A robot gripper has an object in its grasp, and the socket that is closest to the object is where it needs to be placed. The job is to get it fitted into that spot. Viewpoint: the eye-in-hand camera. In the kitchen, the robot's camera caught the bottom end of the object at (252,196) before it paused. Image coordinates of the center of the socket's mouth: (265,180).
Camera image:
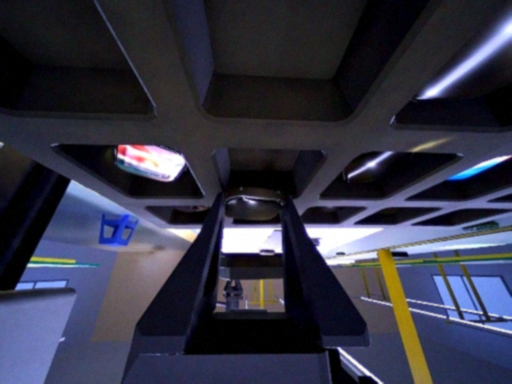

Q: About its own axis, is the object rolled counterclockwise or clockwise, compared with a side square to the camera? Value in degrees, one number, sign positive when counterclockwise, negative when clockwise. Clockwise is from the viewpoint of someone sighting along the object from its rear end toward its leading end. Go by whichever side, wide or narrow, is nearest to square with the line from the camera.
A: -10

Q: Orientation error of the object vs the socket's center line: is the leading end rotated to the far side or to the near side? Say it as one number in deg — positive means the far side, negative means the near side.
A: -1

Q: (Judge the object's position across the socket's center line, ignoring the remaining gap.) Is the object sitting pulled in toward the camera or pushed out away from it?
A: Pushed out away from the camera, 20 mm.

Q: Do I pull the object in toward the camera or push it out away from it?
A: Pull it in toward the camera, 20 mm.

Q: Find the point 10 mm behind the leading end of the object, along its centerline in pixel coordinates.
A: (252,209)

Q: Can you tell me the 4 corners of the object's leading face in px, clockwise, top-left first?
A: (231,181), (285,187), (267,207), (226,204)

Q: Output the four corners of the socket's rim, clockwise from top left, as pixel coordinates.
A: (209,147), (332,151), (297,199), (224,198)

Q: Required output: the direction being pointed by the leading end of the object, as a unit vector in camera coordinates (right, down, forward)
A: [0.02, -0.91, 0.41]

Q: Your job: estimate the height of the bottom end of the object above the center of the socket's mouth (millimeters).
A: 3

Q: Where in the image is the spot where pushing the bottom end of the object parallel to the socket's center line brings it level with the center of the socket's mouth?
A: (252,193)

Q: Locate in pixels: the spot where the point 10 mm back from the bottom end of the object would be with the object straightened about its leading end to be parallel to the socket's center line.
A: (252,209)
